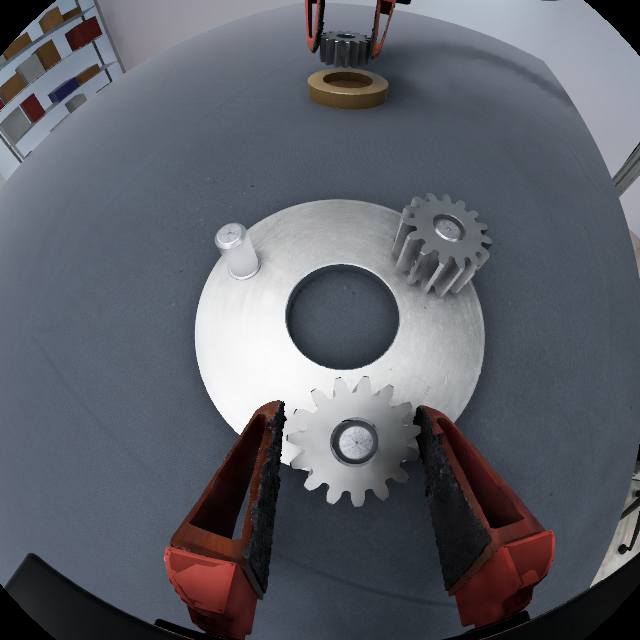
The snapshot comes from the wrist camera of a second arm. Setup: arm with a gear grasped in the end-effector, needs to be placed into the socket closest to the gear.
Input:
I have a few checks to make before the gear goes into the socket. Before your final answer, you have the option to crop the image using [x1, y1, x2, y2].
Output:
[300, 0, 420, 120]
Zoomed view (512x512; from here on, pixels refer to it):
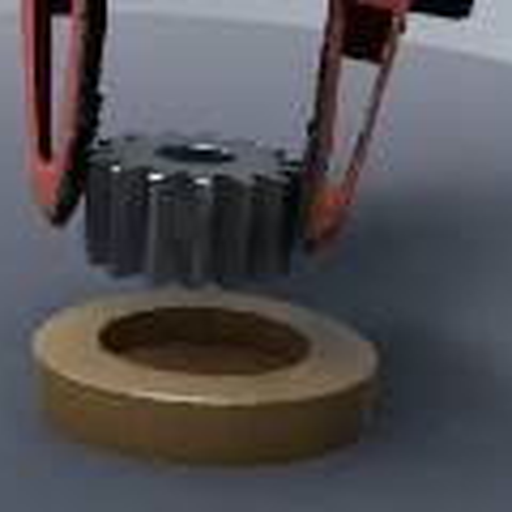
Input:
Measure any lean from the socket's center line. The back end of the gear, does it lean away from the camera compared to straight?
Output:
No
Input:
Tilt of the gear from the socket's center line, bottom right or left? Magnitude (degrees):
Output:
3 degrees left
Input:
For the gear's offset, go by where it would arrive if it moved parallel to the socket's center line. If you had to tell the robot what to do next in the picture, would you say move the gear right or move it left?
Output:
I'd say move it right.
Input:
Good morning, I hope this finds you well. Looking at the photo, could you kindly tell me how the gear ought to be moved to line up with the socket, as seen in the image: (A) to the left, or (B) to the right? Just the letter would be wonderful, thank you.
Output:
B
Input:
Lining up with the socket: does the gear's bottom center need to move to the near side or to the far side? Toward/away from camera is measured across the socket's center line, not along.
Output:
Far side
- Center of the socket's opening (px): (205,338)
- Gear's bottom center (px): (187,257)
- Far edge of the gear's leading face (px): (189,228)
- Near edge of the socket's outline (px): (204,375)
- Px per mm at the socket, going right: 4.5
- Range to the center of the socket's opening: 30.3 cm
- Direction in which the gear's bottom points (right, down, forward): [-0.01, 0.30, 0.95]
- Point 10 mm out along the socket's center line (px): (206,300)
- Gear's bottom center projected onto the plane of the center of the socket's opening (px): (185,353)
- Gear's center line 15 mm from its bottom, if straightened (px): (188,195)
